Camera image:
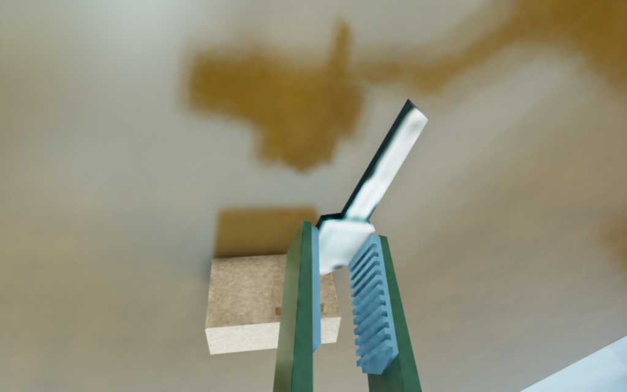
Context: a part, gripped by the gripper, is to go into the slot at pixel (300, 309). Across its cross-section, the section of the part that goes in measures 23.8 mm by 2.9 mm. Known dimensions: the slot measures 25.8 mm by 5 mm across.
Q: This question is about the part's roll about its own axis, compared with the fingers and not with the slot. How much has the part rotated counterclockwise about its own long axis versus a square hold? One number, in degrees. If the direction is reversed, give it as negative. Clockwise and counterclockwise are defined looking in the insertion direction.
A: 8
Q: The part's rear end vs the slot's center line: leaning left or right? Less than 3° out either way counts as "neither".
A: right
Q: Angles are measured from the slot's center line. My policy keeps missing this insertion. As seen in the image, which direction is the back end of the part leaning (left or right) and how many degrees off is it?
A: Right, 14 degrees
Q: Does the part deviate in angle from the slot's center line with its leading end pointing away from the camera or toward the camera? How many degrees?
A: away, 4°
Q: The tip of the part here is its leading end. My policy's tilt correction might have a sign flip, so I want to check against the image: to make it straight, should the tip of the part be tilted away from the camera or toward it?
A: The tip should be tilted toward the camera.
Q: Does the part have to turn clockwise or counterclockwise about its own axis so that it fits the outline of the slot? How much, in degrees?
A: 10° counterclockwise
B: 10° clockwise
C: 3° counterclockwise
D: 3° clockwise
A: D
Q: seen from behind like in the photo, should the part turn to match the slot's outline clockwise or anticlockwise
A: clockwise
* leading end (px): (318, 272)
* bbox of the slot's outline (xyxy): [275, 303, 326, 315]
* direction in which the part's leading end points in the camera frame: [-0.31, 0.68, 0.66]
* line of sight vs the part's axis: 38°
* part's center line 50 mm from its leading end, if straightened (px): (329, 186)
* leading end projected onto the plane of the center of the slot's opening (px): (313, 310)
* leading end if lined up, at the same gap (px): (304, 270)
